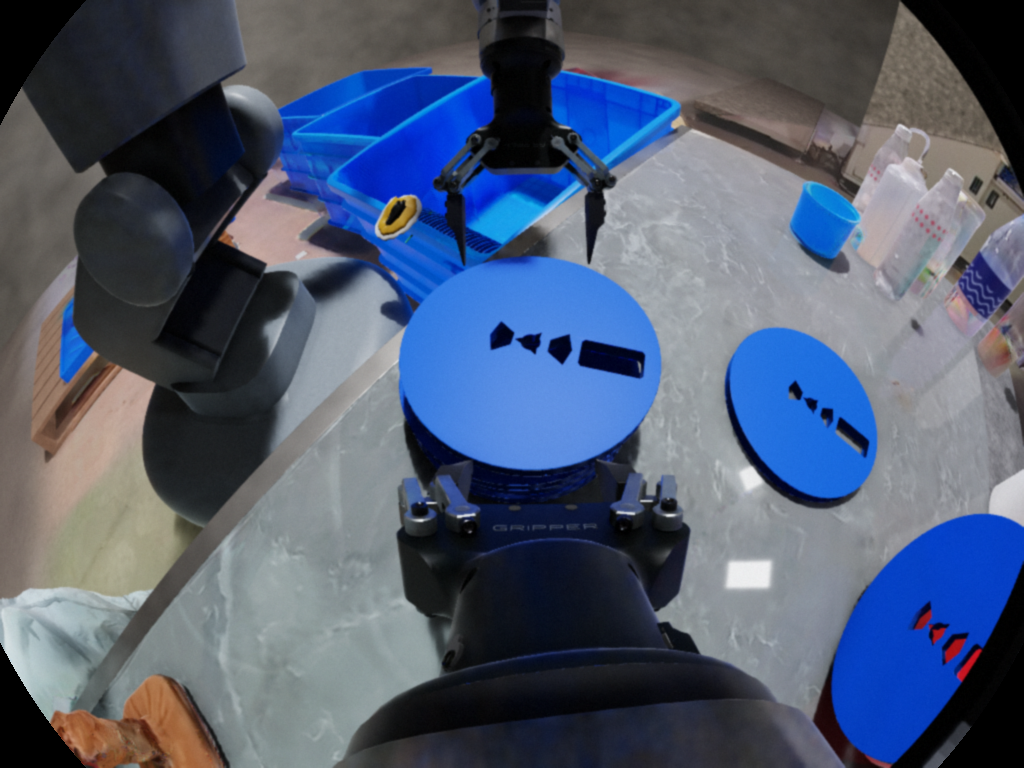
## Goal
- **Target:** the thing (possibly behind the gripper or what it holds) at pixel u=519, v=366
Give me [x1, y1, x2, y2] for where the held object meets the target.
[270, 160, 710, 600]
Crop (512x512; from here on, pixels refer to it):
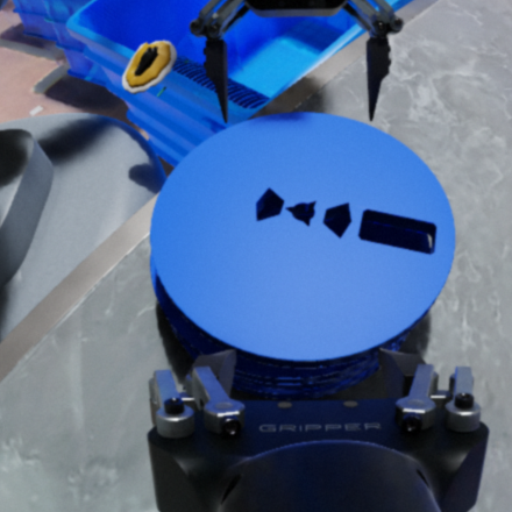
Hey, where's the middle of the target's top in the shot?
(289, 240)
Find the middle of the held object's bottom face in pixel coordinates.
(303, 223)
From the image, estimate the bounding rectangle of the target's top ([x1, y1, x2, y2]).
[149, 143, 430, 377]
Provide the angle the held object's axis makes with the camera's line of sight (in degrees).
37°
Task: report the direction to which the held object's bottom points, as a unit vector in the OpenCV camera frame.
[0.03, 0.53, 0.85]
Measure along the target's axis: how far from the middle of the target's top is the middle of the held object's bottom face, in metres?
0.0171 m
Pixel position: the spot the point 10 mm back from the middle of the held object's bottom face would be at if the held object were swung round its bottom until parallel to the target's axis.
(303, 213)
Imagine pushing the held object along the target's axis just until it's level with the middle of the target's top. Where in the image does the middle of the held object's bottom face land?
(302, 240)
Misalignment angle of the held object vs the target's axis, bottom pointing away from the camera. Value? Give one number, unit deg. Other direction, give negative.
+1
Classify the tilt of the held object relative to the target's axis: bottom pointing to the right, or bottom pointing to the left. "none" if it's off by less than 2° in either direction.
none
